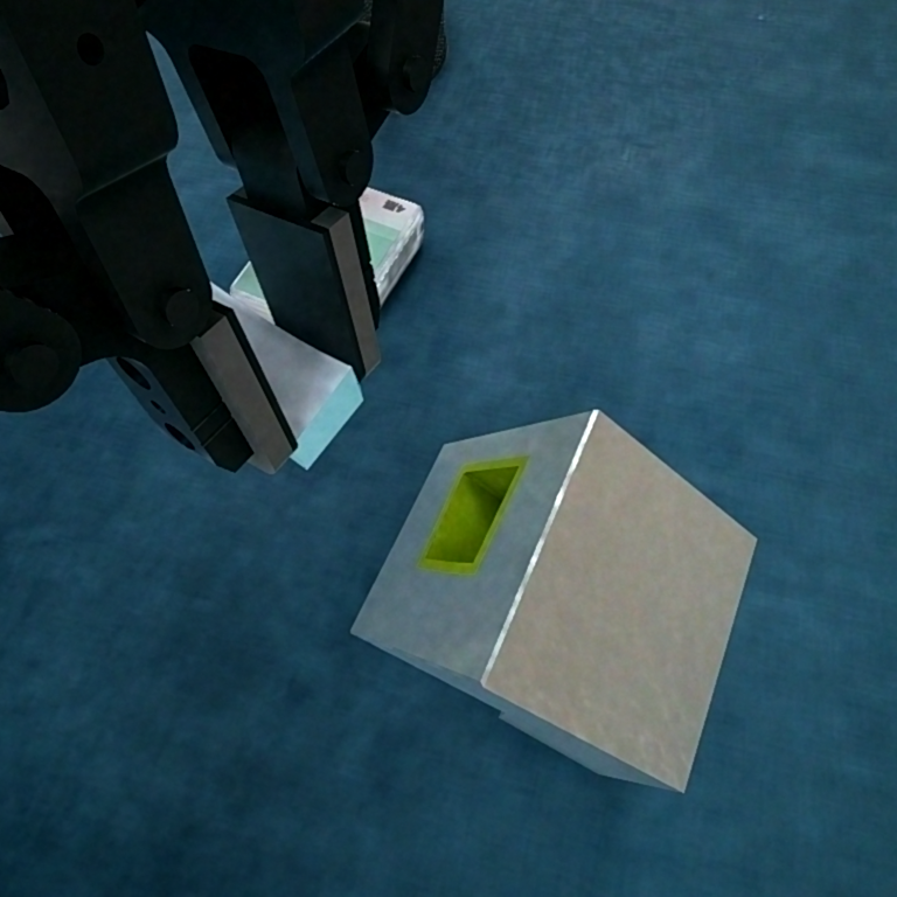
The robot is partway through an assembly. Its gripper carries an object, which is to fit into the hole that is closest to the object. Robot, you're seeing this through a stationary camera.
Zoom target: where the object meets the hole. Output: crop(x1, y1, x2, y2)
crop(220, 300, 610, 690)
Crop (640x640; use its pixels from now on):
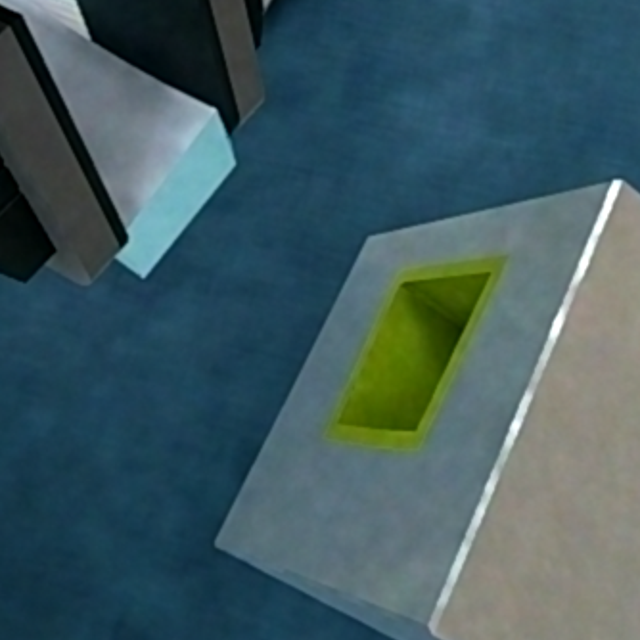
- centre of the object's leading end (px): x=185, y=205
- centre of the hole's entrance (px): x=408, y=350
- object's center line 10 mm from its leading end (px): x=120, y=159
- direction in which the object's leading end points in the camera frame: [0.81, 0.58, -0.03]
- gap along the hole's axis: 36 mm
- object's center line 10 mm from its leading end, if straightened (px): x=116, y=160
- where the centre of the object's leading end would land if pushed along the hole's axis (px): x=407, y=350
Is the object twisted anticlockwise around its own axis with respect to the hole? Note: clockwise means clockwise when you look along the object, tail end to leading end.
no
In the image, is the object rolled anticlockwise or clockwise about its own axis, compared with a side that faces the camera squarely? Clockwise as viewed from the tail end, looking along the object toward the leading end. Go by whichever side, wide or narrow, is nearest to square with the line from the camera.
anticlockwise
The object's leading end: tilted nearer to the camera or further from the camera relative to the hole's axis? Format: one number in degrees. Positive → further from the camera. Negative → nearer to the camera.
-23
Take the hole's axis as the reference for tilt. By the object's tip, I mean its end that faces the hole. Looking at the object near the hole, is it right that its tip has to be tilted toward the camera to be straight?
No
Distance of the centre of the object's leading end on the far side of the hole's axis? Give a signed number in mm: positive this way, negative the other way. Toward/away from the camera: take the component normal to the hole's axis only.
0
